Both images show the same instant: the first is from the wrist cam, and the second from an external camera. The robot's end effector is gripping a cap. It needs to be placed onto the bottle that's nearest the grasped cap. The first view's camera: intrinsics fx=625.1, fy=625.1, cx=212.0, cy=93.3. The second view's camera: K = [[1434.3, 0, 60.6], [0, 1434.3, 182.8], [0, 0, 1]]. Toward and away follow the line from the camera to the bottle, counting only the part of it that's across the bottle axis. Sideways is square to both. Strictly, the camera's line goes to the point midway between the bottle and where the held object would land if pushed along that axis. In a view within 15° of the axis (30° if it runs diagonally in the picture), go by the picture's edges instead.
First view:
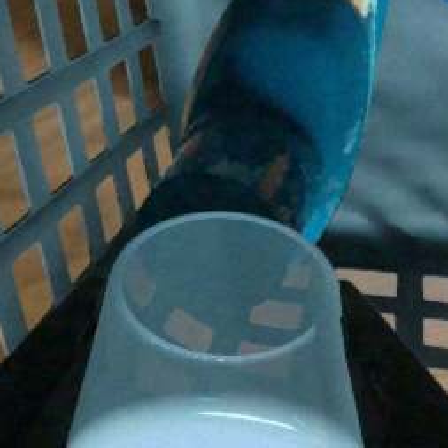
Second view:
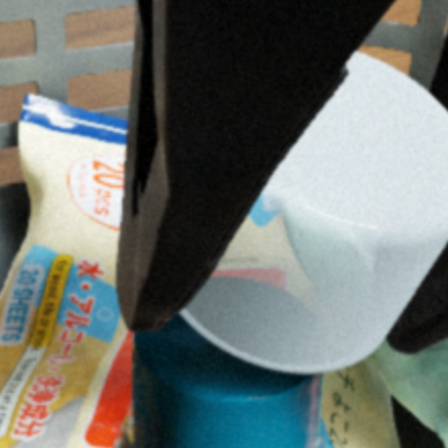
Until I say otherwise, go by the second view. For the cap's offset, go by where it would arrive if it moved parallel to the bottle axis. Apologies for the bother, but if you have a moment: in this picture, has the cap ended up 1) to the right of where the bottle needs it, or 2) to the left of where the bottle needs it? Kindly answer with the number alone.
1
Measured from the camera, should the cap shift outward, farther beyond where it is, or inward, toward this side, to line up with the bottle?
Inward
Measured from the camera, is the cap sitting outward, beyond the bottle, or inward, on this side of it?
Outward
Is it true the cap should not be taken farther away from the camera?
Yes
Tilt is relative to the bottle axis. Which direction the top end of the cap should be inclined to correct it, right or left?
It should be inclined to the left.
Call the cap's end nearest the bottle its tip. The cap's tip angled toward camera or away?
away
